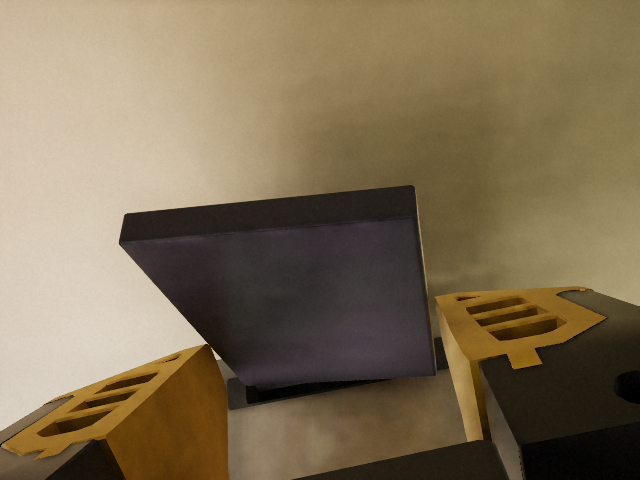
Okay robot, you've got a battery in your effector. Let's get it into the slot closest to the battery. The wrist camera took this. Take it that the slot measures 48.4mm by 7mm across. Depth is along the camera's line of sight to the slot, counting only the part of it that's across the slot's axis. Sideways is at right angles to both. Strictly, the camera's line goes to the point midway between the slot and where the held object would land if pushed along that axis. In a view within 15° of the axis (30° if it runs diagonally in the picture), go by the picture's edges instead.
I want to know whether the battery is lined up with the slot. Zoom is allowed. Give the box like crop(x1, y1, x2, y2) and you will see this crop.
crop(150, 90, 540, 480)
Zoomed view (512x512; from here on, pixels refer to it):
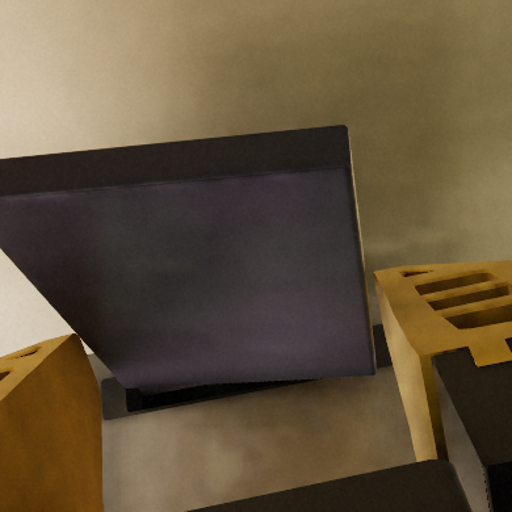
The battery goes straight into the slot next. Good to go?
Not yet. Roll the battery 8° counterclockwise, as seen from its back end. Then slide it straight in.
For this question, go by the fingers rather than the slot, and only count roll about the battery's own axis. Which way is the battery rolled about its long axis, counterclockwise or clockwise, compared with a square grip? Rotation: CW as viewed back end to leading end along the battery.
Clockwise
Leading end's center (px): [247, 367]
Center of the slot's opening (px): [247, 371]
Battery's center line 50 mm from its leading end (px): [187, 244]
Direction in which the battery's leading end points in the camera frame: [0.19, 0.51, 0.84]
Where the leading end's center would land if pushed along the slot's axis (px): [250, 372]
